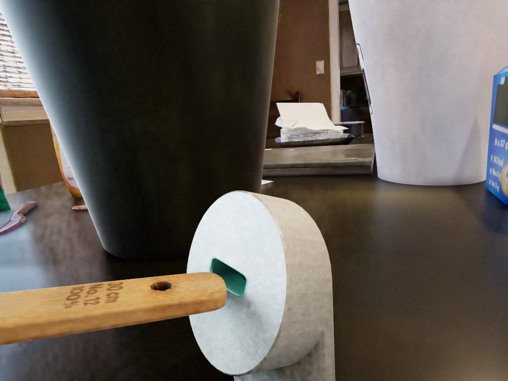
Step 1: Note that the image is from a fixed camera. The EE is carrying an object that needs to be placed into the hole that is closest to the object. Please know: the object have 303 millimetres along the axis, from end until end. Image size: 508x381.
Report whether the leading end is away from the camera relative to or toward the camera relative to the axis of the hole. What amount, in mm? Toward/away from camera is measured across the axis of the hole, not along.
Toward, 0.9 mm
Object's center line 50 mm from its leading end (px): [53, 308]
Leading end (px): [223, 288]
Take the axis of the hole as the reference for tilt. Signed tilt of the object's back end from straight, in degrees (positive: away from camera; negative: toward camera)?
+18°
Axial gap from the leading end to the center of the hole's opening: 1.9 mm
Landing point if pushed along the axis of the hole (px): [227, 288]
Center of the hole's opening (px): [226, 276]
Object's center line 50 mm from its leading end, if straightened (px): [54, 292]
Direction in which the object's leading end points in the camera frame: [0.93, -0.01, 0.36]
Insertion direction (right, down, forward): [0.78, 0.16, 0.60]
